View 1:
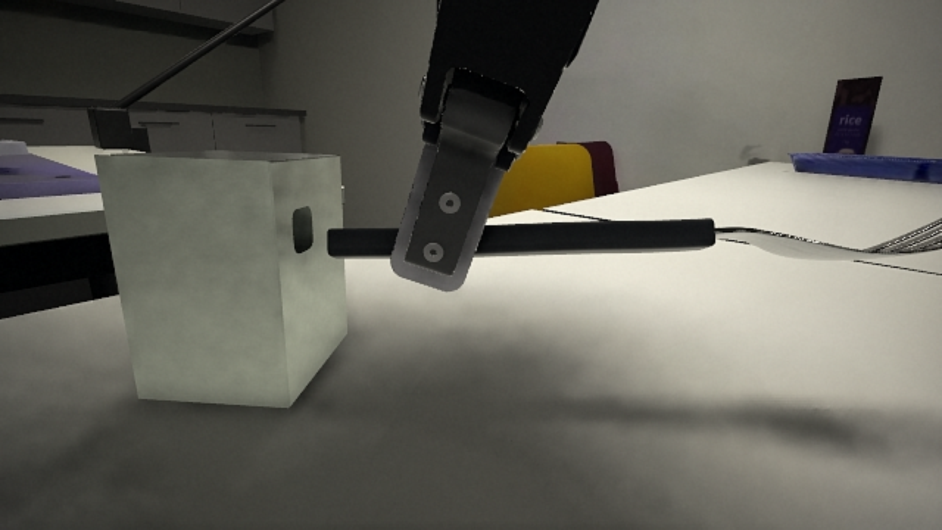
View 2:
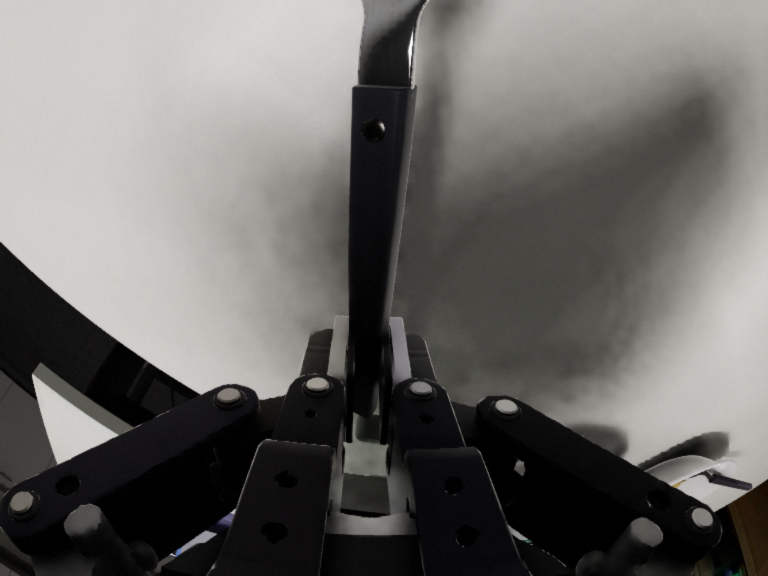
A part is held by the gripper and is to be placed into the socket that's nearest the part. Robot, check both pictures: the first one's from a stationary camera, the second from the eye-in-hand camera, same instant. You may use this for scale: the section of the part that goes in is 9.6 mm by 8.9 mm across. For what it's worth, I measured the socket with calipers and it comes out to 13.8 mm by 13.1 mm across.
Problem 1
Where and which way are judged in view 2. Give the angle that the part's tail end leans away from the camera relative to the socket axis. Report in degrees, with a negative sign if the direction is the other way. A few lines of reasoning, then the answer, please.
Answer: If it were straight, the part would be seen about 34° from end-on
It's seen about 30° from end-on
Its tail end leans 34 - 30 = 4° towards the camera, so its leading end points away from the camera
Final answer: -4
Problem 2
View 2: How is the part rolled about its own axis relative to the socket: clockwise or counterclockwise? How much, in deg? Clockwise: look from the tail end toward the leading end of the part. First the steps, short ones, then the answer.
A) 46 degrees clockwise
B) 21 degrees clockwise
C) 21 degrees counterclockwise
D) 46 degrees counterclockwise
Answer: Across its leading end, its midline runs from [353, 402] to [374, 412]
Matched to the socket, that would run from [352, 406] to [375, 408]
So it's rolled about 21° clockwise
Final answer: B
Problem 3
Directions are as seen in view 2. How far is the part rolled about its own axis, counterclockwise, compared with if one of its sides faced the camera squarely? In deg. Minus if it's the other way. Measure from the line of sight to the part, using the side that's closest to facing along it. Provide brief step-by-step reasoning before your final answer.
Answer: Across its leading end, its midline runs from [353, 402] to [374, 412]
Square to the camera, that would run from [352, 406] to [375, 408]
So it's rolled about 25° clockwise
Final answer: -25
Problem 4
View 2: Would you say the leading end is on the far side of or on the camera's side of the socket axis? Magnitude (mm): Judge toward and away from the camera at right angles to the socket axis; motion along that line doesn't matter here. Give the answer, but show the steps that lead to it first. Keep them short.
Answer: View 2: leading end at [363, 407], socket at [373, 428]
View 1: leading end at [331, 244], socket at [303, 229]
Let g be the gap along the axis, d the offset away from view 2's camera, and s the offset to the right in view 2
s ≈ -4.6 mm
In view 2 it looks 7.5 mm out along the axis: 0.51 g + 0.86 d + 0.03 s = 7.5
In view 1 it looks 8.1 mm out along the axis: 0.92 g + 0.08 d - 0.38 s = 8.1
Solving: g = 6.5 mm, d = 5.0 mm
Final answer: Far side, 5.0 mm
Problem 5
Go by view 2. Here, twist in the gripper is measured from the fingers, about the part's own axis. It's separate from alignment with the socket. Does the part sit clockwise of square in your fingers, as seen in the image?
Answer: Yes
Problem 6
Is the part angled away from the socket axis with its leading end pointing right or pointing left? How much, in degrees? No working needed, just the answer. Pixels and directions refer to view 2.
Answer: Right, 1 degree
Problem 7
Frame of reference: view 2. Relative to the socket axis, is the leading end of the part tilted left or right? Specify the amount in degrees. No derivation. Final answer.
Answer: Right, 1 degree
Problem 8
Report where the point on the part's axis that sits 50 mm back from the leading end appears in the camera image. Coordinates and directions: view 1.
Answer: [495, 240]
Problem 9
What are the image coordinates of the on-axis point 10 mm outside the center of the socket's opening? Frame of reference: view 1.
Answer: [336, 231]
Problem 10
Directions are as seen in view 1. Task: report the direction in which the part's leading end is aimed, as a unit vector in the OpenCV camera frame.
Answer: [-1.00, 0.02, 0.05]
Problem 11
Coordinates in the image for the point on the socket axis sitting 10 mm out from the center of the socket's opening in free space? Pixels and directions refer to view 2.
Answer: [375, 415]
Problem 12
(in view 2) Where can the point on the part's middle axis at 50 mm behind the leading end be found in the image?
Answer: [369, 317]
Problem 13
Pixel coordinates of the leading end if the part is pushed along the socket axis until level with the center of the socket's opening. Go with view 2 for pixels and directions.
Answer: [363, 416]
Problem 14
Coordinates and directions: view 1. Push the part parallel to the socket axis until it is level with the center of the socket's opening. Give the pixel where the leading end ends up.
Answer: [310, 243]
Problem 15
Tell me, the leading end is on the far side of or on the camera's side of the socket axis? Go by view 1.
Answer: Far side
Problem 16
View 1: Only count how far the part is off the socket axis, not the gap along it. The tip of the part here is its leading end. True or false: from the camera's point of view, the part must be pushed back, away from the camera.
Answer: False
